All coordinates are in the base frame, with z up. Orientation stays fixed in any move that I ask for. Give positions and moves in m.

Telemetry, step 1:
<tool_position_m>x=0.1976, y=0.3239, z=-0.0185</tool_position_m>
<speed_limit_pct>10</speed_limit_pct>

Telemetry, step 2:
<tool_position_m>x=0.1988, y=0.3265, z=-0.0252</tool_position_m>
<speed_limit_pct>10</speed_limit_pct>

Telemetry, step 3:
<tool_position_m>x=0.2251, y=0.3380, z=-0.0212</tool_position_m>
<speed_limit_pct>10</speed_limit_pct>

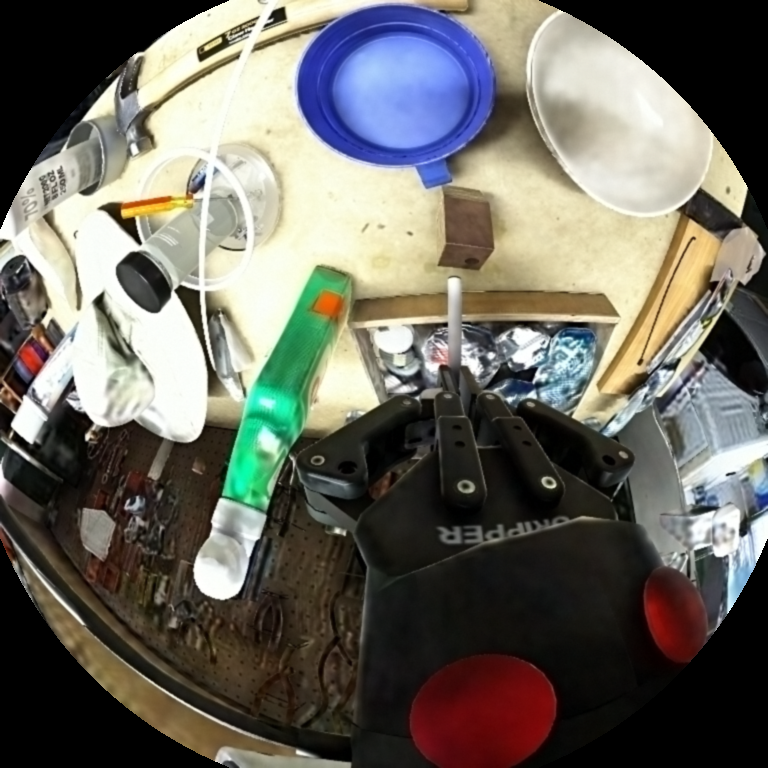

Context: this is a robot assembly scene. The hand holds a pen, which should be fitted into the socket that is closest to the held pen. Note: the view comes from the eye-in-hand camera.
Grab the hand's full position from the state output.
x=0.2251, y=0.3380, z=-0.0212
